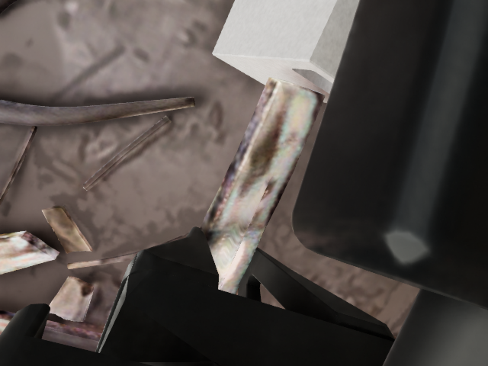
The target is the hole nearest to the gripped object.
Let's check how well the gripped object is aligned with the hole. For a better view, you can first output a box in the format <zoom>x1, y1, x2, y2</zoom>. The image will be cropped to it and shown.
<zoom>180, 40, 450, 310</zoom>
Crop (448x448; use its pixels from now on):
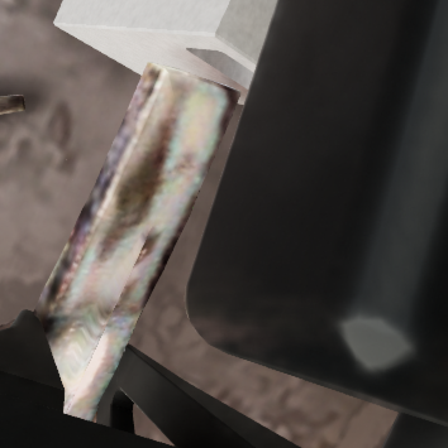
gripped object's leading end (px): (198, 73)
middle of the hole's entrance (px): (244, 77)
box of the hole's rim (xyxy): [181, 46, 307, 107]
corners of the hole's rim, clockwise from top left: (181, 46), (222, 51), (307, 107), (263, 99)
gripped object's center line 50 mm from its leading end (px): (112, 268)
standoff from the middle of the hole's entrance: 3 mm
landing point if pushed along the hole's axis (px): (204, 60)
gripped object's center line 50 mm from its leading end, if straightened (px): (103, 276)
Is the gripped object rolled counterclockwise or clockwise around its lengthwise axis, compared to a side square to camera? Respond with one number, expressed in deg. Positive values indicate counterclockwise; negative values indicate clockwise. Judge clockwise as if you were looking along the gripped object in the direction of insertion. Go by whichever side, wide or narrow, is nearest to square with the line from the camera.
-35
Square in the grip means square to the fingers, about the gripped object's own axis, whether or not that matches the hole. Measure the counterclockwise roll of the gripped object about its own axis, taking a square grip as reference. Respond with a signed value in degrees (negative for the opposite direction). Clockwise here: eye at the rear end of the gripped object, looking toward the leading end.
-21
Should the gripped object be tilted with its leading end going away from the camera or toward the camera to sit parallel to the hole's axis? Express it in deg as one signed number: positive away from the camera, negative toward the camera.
11
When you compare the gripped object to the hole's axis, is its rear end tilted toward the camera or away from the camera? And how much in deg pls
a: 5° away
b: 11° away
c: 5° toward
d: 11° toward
b
